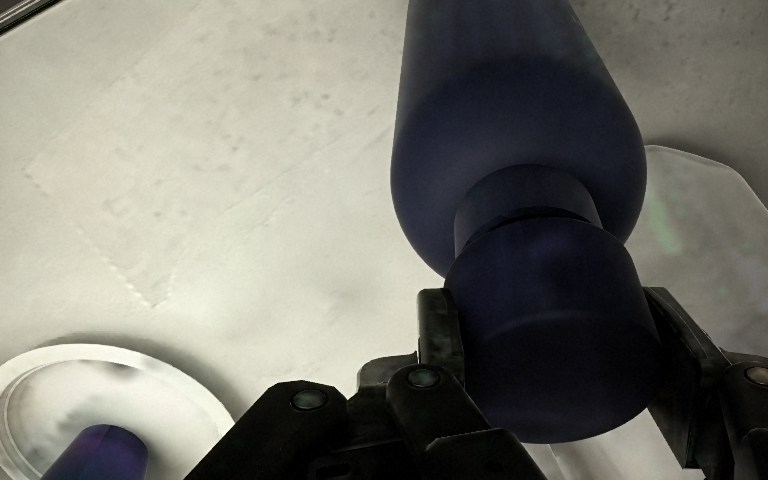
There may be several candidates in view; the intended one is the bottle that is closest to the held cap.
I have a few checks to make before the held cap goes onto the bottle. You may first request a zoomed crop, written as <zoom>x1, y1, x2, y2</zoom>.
<zoom>410, 130, 710, 430</zoom>
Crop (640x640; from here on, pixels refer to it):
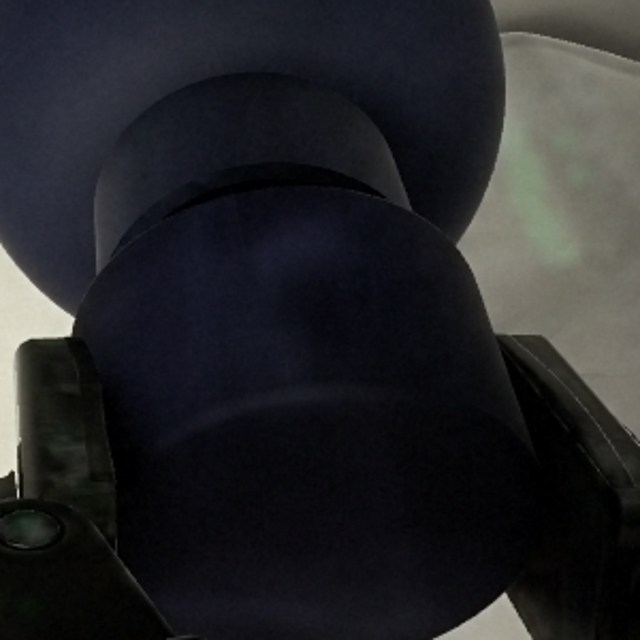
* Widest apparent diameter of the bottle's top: 338 px
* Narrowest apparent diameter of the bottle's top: 271 px
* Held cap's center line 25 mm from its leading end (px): (310,525)
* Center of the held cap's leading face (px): (271,334)
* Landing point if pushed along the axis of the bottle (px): (262,289)
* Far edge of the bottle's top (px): (289,434)
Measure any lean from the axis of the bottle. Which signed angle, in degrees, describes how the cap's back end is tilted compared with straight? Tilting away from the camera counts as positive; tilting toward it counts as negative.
+10°
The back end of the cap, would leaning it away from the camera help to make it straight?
No
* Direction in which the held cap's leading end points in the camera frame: [0.00, -0.67, 0.74]
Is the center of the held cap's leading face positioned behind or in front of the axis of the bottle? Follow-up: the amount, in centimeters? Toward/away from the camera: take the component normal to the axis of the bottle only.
In front, 0.23 cm
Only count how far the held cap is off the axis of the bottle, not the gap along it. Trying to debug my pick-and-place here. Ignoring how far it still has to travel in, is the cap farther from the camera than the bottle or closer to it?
Closer
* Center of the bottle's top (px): (264,306)
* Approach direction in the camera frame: [0.06, -0.53, 0.85]
